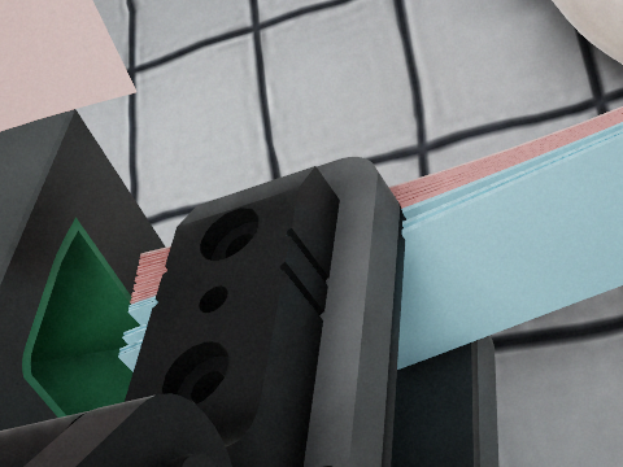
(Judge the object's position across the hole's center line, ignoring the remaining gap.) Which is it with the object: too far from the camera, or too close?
Too far from the camera, 3 mm.
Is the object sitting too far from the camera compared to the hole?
Yes
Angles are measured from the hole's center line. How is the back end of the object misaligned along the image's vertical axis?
Tilted up
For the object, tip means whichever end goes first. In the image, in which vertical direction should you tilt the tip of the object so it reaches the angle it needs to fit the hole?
Up
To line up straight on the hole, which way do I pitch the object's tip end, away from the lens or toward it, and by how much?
Toward the lens, 3°
